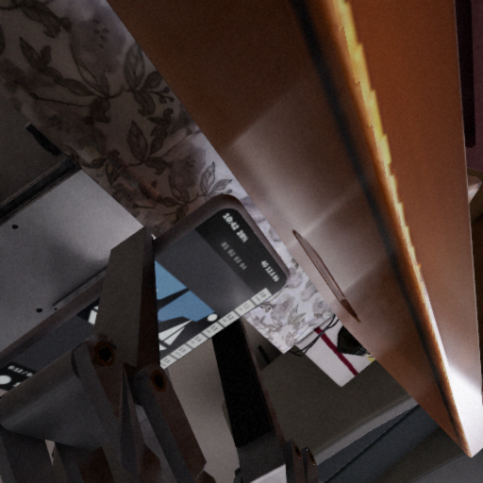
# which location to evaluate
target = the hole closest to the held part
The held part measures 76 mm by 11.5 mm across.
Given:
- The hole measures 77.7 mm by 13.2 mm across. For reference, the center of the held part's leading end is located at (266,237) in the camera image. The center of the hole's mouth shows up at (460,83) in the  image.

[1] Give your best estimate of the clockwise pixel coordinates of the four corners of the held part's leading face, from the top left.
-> (233,191), (286,265), (293,275), (239,200)

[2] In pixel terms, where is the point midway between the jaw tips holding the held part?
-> (183,277)

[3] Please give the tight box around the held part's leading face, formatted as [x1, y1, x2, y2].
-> [233, 191, 293, 275]

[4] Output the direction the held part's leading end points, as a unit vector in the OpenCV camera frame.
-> [0.81, -0.58, -0.08]

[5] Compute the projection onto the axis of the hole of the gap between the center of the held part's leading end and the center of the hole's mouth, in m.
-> 0.118

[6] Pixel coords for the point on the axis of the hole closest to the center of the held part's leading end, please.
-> (270,239)

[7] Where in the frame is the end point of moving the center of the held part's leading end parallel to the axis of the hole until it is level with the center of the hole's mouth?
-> (435,98)

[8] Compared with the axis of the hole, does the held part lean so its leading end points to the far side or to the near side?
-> Near side

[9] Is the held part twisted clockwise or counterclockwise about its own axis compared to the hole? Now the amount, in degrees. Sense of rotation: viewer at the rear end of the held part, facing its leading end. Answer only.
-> 1° counterclockwise

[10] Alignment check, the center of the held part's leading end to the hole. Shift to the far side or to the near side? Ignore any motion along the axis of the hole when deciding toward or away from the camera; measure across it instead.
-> Near side

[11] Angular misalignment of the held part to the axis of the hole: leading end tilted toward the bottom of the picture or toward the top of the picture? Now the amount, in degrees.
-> 4° down

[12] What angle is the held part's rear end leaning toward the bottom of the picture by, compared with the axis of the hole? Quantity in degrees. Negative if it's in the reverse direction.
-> -4
